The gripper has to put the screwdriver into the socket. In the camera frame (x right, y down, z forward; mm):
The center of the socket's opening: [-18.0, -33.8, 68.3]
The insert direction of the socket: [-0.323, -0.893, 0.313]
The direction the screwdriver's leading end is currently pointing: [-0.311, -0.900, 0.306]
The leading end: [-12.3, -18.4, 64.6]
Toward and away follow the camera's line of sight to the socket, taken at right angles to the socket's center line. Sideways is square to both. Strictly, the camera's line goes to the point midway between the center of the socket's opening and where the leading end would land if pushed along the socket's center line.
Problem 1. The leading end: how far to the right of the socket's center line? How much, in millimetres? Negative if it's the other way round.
0.4
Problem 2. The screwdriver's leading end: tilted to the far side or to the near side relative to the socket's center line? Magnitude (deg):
near side, 1 degree
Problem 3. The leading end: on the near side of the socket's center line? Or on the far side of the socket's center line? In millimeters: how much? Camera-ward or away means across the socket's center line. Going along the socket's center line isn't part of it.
far side, 1.5 mm
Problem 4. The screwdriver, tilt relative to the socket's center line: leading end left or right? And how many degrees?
right, 1 degree
